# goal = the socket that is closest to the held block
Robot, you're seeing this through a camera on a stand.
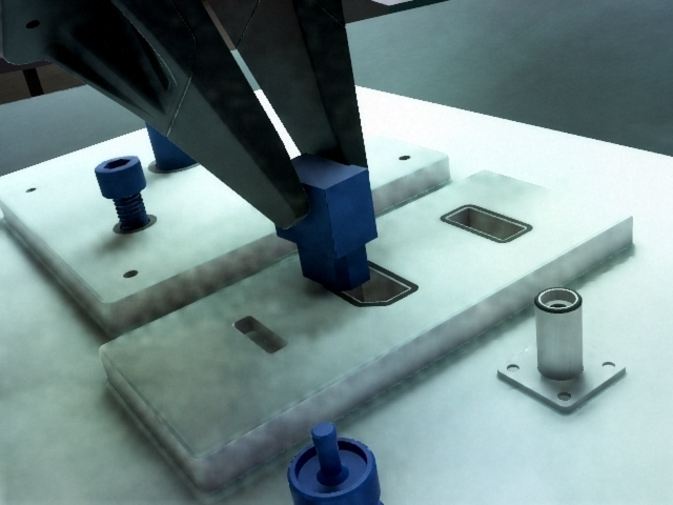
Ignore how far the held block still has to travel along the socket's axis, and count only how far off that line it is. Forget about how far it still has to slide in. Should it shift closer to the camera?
Yes
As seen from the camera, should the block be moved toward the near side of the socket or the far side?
near
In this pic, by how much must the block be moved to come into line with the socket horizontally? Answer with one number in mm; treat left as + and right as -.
-6.7 mm
